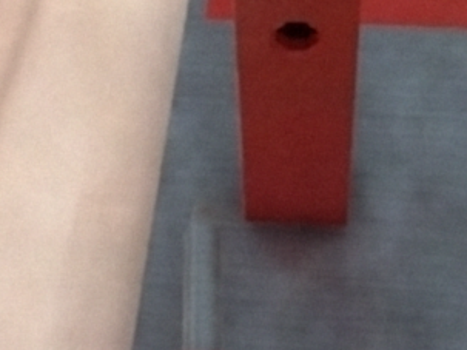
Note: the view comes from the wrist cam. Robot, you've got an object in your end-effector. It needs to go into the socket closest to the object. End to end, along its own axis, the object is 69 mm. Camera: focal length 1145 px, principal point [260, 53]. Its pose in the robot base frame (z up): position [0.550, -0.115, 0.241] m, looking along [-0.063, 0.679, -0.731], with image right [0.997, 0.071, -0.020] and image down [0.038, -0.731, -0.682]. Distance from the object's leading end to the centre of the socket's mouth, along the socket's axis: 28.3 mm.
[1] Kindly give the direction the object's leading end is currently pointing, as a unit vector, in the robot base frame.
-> [-0.11, 0.99, -0.06]
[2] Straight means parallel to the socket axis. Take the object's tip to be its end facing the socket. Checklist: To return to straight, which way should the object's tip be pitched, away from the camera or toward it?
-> The tip should be pitched 4° toward the camera.
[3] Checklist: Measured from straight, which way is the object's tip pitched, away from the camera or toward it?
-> The tip is pitched 4° away from the camera.
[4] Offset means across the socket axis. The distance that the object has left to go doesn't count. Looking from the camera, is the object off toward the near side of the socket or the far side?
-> Far side
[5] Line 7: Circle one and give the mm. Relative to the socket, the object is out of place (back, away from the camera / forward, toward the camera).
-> Back, away from the camera, 13.0 mm
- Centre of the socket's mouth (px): [296, 40]
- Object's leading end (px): [203, 206]
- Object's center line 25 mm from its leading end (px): [203, 335]
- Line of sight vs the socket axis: 46°
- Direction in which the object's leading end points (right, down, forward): [-0.04, -0.69, 0.72]
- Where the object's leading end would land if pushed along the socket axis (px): [219, 81]
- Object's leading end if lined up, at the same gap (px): [287, 167]
